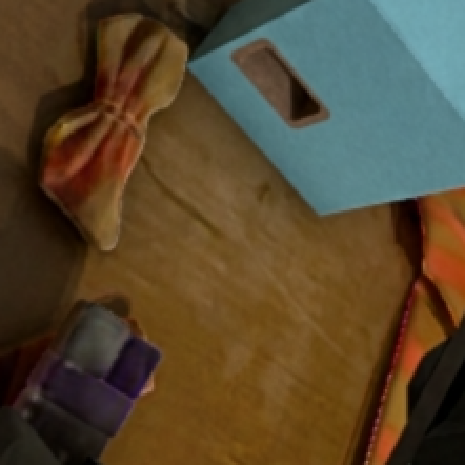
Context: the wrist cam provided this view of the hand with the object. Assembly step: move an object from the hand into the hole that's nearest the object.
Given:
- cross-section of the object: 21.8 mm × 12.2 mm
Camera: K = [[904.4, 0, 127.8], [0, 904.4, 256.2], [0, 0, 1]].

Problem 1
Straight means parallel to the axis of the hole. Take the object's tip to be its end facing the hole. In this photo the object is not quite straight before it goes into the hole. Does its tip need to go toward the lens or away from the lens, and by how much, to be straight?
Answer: Away from the lens, 16°
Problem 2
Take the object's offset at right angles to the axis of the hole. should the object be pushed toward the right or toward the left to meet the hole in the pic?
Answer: toward the left
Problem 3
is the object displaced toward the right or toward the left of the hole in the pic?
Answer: toward the right
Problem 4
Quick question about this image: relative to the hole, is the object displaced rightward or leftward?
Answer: It's displaced rightward.
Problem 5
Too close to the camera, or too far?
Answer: Too close.
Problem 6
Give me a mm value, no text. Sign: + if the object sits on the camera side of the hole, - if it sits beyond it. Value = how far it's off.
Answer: 7
